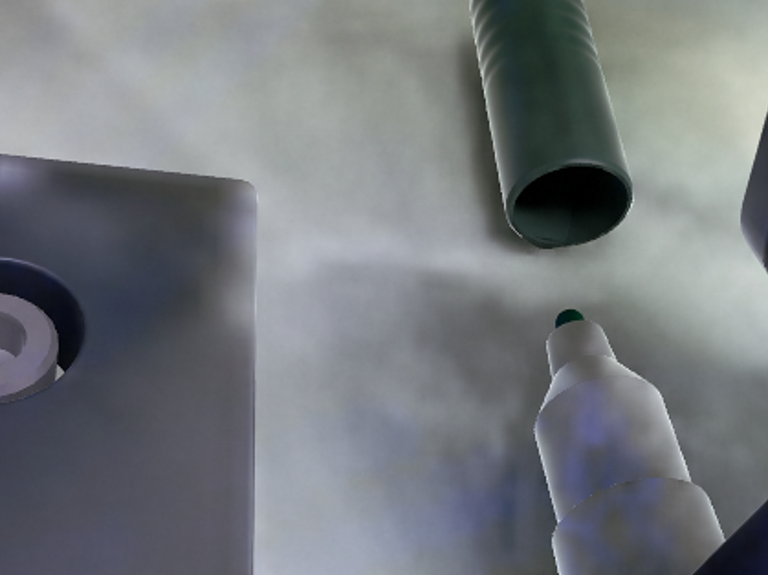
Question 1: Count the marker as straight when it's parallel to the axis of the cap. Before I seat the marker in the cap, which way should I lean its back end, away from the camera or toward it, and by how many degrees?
Away from the camera, by 4.1 degrees.
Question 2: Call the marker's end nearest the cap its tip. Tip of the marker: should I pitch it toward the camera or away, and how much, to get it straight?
Toward, 4.1°
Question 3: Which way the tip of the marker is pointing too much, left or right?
It points too much to the left.
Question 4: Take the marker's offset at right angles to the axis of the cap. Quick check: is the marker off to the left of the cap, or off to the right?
It's off to the left.
